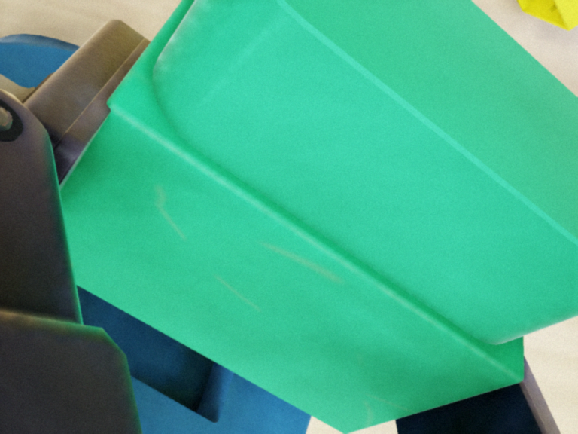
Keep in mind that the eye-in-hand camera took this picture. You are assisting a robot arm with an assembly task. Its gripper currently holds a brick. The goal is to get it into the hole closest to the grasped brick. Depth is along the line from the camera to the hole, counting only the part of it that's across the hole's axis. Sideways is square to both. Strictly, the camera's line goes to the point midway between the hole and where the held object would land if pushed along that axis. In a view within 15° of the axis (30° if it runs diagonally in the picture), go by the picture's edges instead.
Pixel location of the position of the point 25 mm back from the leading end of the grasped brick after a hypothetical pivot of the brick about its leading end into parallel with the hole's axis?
[322, 218]
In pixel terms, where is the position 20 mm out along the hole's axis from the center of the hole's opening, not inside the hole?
[165, 236]
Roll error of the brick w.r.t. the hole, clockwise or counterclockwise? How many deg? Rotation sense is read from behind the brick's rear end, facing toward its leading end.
0.2 deg clockwise
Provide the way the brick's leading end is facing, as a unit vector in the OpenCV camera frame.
[-0.56, 0.44, 0.70]
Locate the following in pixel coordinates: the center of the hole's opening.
[116, 274]
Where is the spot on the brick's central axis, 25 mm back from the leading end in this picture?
[310, 214]
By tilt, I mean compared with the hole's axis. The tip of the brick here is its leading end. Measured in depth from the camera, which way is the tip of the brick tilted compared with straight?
Away from the camera
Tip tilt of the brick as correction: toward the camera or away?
As correction, the tip should be tilted 3.8° toward the camera.
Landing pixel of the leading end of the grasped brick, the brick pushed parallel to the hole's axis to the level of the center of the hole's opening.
[156, 321]
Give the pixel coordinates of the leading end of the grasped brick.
[228, 276]
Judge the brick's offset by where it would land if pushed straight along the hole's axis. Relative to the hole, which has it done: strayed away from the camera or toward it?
away
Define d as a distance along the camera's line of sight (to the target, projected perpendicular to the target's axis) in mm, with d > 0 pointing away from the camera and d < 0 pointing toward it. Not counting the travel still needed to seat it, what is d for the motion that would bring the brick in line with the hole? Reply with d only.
-1.3
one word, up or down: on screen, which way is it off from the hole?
down
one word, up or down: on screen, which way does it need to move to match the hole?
up
